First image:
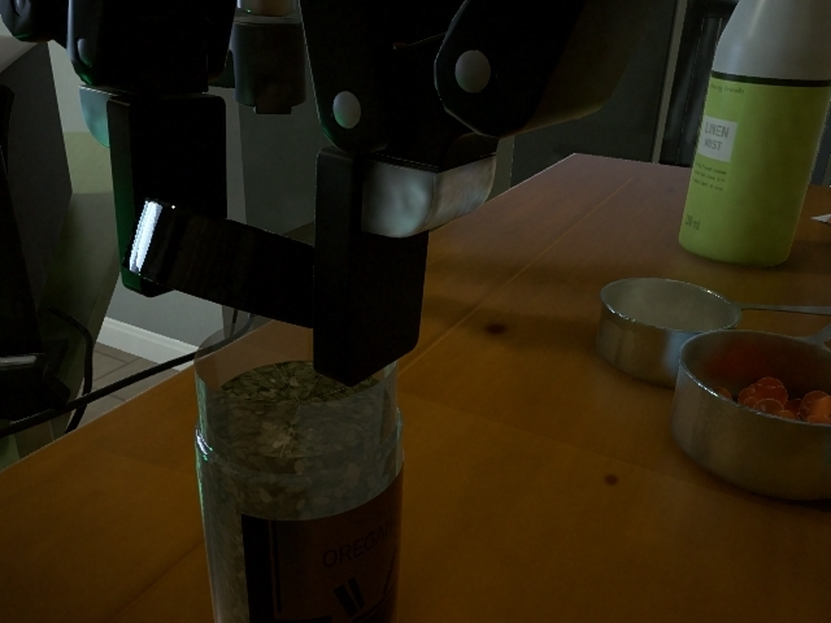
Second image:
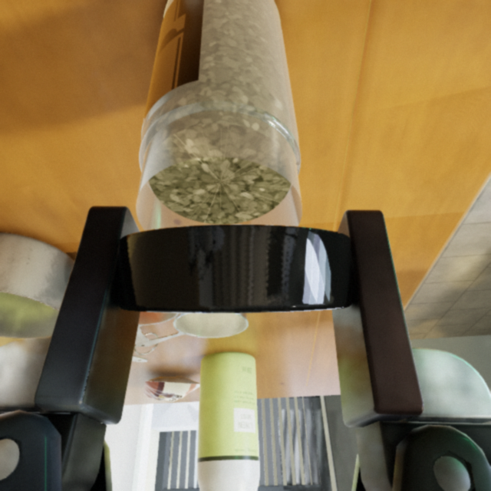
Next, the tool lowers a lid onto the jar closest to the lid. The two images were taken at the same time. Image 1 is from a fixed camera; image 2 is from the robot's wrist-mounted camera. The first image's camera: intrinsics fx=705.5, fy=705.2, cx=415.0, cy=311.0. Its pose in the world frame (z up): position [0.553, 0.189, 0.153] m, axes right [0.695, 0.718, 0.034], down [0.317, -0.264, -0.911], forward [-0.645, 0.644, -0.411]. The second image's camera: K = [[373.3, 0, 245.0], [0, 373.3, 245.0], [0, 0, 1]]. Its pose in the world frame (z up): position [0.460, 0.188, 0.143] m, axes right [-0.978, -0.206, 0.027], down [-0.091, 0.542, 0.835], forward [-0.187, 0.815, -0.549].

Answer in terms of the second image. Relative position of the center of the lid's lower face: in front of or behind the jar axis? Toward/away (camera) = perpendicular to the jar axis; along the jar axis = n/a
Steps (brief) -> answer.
The second image: leading end at (236, 243), jar at (220, 181)
The first image: leading end at (250, 300), jar at (300, 403)
Let g be the gap along the axis, d the offset away from the second image's camera, and s the offset to the right in the second image
s ≈ 3.5 mm
In the second image it looks 12.3 mm out along the axis: 0.73 g + 0.68 d - 0.02 s = 12.3
In the first image it looks -8.3 mm across the axis (right is positive): 0.72 d - 0.7 s = -8.3
Solving: g = 24.5 mm, d = -8.1 mm
=> In front
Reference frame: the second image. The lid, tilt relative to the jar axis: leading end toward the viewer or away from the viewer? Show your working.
If it were straight, the lid would be seen about 56° from end-on
It's seen about 83° from end-on
Its back end leans 83 - 56 = 27° away from the viewer, so its leading end points toward the viewer
=> Toward
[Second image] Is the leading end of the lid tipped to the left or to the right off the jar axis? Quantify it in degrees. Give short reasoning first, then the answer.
Leading end at (236, 243)
10 mm back along its center line: (236, 292)
If it were straight, that would be at (236, 287)
The difference has a component of 0.1 px to the right
At about 5.12 px/mm, that's 0.1 / 5.12 = 0.0 mm
Its back end leans asin(0.0 / 10) = 0° that way
=> 0°
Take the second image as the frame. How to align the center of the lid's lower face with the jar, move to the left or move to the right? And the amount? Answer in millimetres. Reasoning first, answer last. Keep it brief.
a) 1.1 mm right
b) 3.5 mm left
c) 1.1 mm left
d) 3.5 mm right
Leading end at (236, 243), jar at (220, 181)
Gap along the axis ≈ 24.4 mm
Pushed straight on, it lands at (234, 158)
Its miss has a component of 13.9 px to the right
Scale that way ≈ 4.02 px/mm
Offset = 13.9 / 4.02 = 3.5 mm
=> b
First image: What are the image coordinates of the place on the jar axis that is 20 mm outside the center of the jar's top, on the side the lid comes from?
(296, 313)
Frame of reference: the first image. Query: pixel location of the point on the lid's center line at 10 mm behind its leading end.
(266, 248)
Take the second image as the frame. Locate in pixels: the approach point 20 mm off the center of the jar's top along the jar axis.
(220, 246)
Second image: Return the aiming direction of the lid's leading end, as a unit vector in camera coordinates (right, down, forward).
[-0.01, -0.99, 0.12]
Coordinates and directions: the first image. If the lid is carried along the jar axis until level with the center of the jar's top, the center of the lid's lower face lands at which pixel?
(258, 414)
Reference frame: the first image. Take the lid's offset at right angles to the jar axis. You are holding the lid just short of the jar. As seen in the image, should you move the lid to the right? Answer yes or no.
Yes
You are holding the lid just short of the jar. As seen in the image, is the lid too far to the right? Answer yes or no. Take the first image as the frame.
No
